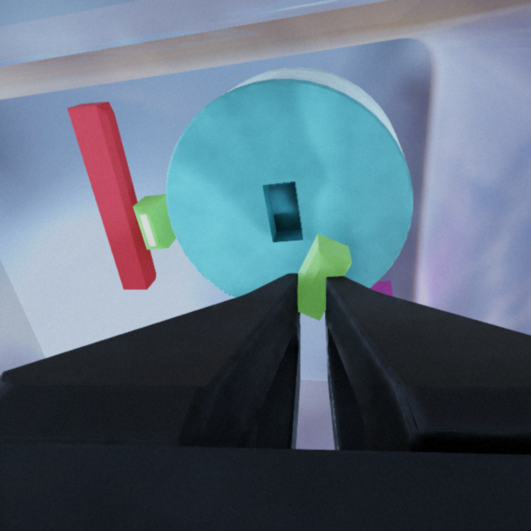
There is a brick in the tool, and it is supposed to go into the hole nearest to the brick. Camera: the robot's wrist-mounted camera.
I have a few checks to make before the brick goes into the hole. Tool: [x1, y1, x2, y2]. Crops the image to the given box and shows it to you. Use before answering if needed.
[230, 120, 410, 300]
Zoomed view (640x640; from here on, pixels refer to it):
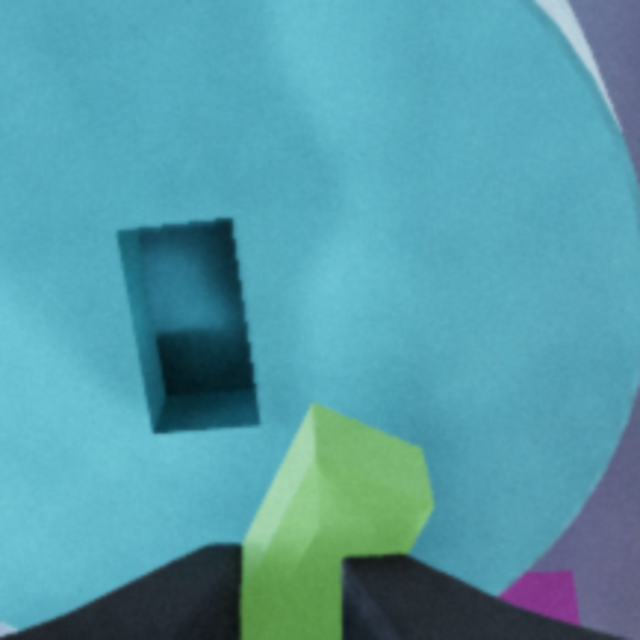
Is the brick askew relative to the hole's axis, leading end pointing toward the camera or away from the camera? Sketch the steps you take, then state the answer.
If it were straight, the brick would be seen about 30° from end-on
It's seen about 24° from end-on
Its back end leans 30 - 24 = 6° toward the camera, so its leading end points away from the camera
So: away
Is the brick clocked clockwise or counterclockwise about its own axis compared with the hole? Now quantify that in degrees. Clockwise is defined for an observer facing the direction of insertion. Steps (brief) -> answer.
Across its leading end, its midline runs from [261, 503] to [368, 548]
Matched to the hole, that would run from [257, 532] to [373, 520]
So it's rolled about 32° clockwise
So: 32 deg clockwise
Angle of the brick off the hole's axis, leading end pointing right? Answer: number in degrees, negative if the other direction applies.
-3
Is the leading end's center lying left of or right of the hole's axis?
right
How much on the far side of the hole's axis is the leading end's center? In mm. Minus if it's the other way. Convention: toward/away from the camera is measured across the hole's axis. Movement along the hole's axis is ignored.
5.5
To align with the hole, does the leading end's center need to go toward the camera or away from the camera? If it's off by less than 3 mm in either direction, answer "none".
toward
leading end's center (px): [315, 526]
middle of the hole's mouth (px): [190, 330]
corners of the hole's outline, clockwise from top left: [115, 230], [231, 217], [261, 425], [152, 434]
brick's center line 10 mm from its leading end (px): [317, 591]
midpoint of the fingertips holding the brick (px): [292, 626]
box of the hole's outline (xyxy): [115, 217, 261, 434]
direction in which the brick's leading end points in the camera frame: [0.10, -0.40, 0.91]
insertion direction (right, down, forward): [0.17, -0.50, 0.85]
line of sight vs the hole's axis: 24 deg
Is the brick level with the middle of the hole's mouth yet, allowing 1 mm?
no
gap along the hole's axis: 14.9 mm
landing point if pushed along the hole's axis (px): [328, 428]
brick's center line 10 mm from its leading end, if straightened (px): [304, 606]
